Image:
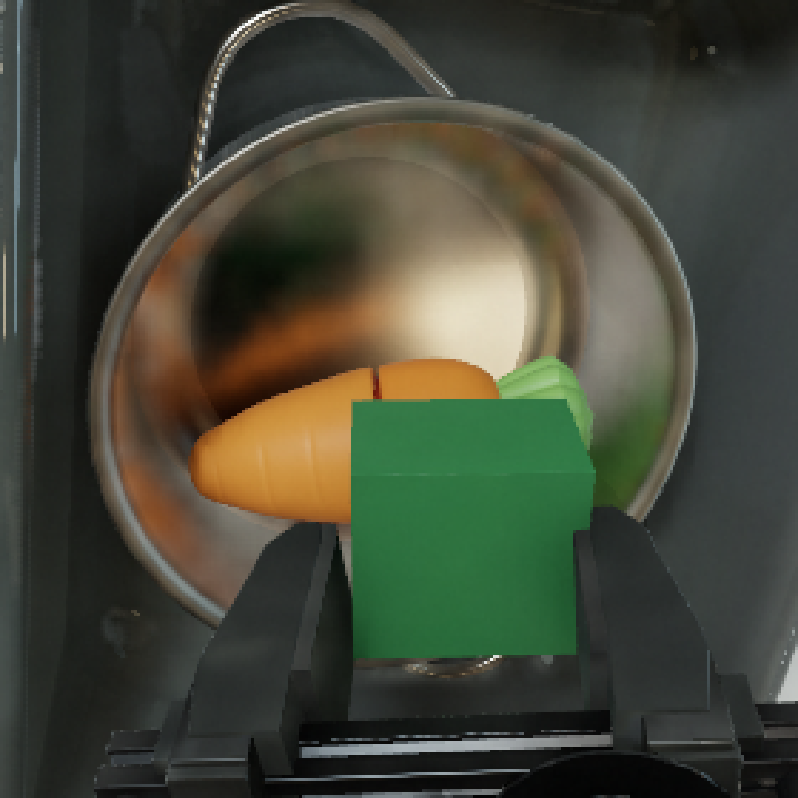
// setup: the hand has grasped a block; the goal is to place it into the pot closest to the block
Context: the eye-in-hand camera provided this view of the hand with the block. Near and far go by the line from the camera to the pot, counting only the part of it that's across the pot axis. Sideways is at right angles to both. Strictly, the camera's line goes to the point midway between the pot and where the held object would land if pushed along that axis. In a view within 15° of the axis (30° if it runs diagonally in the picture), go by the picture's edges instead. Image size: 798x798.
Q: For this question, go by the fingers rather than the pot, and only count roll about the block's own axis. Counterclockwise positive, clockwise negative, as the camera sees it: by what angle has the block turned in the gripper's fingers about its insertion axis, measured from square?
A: -7°
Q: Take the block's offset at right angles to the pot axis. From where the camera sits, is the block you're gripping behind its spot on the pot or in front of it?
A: Behind
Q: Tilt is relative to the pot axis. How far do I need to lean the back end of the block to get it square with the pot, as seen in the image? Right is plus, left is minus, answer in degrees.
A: 11°
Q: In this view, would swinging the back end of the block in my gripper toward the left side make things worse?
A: Yes
